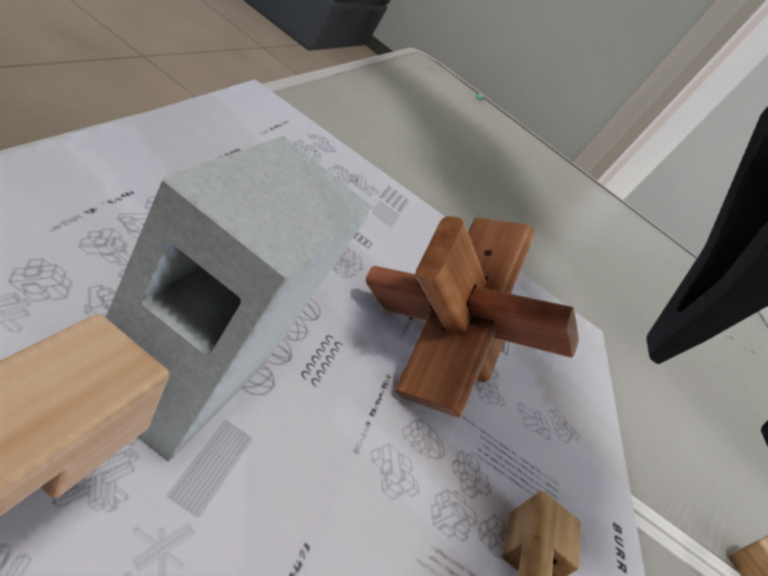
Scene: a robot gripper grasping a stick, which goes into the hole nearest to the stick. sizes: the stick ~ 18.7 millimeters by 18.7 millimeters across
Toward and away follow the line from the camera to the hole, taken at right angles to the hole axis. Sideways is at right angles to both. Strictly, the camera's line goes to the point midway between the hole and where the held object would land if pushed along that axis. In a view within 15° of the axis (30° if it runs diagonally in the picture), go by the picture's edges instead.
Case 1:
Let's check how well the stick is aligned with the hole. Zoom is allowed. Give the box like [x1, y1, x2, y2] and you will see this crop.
[0, 160, 330, 490]
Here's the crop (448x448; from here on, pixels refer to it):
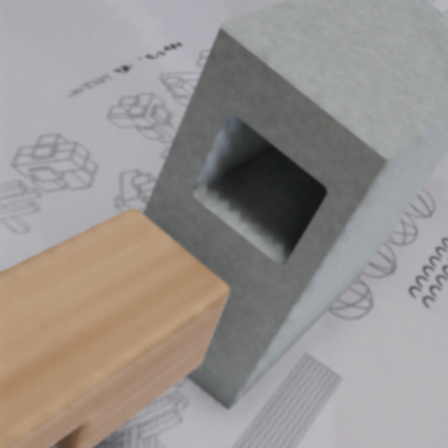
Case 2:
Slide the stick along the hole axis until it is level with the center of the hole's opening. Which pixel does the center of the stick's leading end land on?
(262, 220)
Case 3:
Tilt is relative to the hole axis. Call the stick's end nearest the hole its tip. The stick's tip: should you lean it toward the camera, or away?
away
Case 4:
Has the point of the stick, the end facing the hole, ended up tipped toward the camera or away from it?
Toward the camera
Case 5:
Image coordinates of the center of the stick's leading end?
(171, 286)
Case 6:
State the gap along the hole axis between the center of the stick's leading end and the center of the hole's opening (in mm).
21 mm
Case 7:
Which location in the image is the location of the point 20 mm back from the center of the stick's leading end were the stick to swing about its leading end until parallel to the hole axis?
(49, 374)
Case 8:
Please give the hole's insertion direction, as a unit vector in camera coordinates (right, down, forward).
[0.33, -0.40, 0.86]
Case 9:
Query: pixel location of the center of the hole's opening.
(256, 192)
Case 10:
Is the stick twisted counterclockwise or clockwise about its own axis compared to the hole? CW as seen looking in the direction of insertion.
Counterclockwise
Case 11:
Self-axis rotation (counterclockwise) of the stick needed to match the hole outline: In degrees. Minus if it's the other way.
-4.2
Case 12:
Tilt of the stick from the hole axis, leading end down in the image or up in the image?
Down
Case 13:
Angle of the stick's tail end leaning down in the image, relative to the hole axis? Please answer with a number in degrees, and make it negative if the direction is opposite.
-3.7
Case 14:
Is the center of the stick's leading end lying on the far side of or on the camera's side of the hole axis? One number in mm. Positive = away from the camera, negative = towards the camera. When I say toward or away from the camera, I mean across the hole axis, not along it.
3
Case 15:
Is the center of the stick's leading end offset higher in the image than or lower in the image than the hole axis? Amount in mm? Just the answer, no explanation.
Lower, 4 mm
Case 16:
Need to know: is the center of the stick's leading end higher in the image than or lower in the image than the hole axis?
Lower
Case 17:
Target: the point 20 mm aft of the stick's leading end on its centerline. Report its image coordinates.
(38, 369)
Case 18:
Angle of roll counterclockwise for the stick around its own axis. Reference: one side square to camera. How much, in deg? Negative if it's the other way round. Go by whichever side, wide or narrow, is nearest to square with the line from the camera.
24.5
